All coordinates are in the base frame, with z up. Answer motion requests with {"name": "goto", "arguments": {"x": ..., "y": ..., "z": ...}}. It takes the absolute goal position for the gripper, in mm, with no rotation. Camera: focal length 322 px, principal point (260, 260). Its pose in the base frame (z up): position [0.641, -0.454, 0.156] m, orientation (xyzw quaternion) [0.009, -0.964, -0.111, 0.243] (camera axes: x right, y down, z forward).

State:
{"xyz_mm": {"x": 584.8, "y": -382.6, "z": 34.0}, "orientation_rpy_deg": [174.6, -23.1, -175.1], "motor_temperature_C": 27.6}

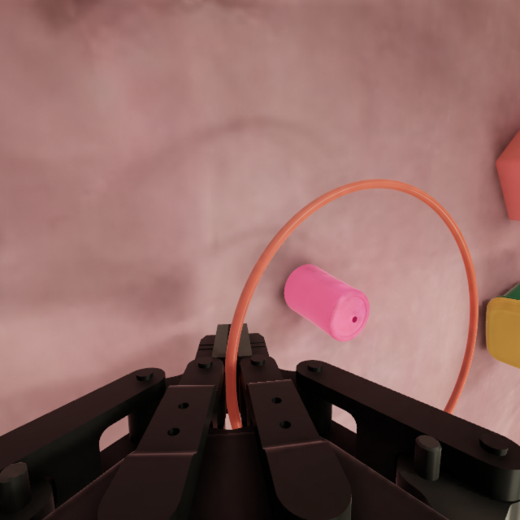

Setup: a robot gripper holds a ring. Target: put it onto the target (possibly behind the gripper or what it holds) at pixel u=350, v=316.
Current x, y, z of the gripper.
{"x": 584.8, "y": -382.6, "z": 34.0}
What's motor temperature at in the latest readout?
27.6 C
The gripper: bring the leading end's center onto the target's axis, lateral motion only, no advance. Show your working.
Now at {"x": 584.8, "y": -382.6, "z": 34.0}
Move by {"x": -2.8, "y": -4.9, "z": 0.0}
x: 584.8 - 2.8 = 582.0
y: -382.6 - 4.9 = -387.5
z: 34.0 + 0.0 = 34.0
Answer: {"name": "goto", "arguments": {"x": 582.0, "y": -387.5, "z": 34.0}}
